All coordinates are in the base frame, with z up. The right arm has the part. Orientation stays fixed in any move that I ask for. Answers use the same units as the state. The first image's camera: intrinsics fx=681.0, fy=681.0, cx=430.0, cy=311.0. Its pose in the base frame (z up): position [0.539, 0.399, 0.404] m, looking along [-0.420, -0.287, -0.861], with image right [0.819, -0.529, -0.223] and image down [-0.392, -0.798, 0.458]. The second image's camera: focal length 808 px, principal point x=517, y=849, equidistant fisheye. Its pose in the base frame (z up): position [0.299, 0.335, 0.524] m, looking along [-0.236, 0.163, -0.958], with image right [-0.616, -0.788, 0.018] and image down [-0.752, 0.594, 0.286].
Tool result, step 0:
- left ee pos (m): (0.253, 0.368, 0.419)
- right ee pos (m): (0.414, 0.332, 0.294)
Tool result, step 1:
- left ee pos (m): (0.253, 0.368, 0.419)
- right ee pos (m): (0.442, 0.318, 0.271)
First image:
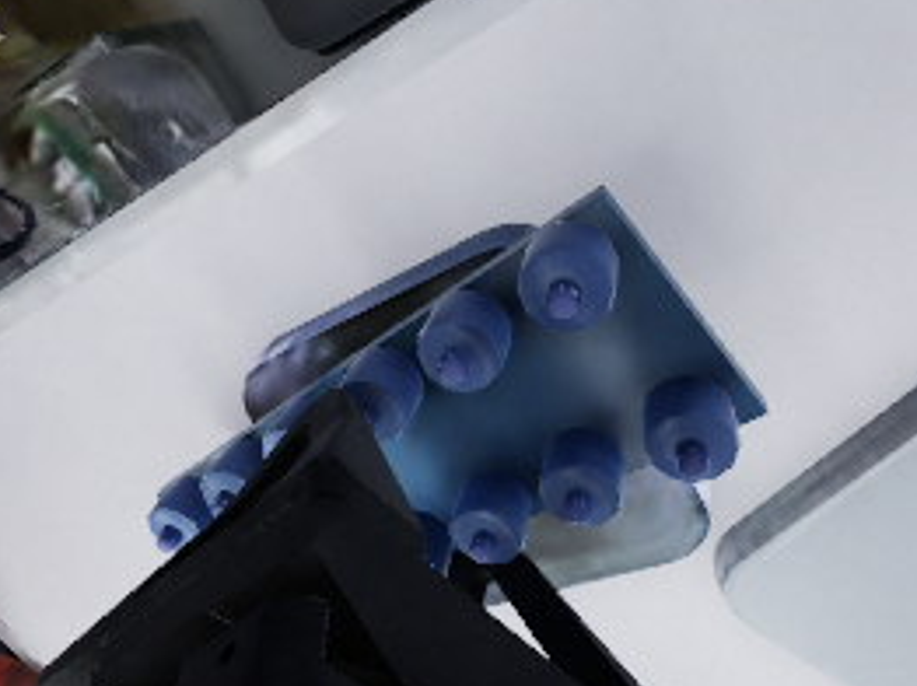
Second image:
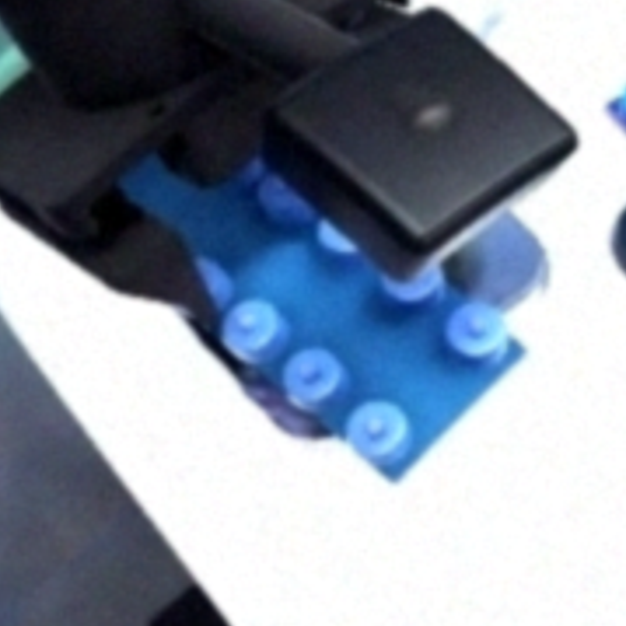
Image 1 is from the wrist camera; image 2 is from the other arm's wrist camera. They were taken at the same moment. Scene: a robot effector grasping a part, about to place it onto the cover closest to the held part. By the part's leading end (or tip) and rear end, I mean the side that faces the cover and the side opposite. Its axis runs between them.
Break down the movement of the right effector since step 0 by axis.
(0.028, -0.014, -0.023)
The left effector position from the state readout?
(0.253, 0.368, 0.419)
